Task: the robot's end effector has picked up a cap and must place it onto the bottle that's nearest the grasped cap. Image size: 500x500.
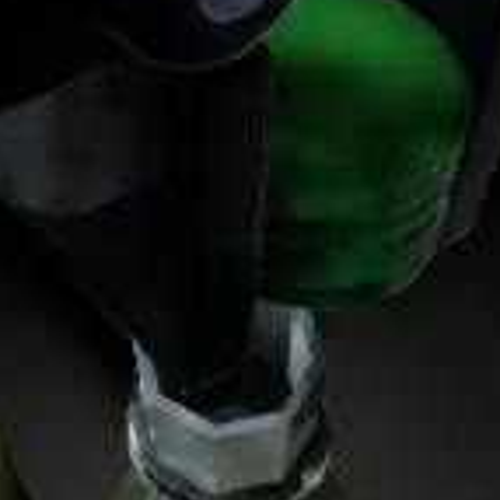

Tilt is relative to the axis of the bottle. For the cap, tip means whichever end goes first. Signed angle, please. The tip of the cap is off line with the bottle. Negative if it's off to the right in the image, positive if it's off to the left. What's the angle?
5°
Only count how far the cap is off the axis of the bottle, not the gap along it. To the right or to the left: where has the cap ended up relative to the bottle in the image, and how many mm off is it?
To the right, 6.7 mm
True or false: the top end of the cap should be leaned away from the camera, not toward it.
False
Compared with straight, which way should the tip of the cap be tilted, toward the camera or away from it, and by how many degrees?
Away from the camera, 3°
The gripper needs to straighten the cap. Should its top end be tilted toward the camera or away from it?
toward
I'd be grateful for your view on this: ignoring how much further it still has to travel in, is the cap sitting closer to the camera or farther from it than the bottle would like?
farther
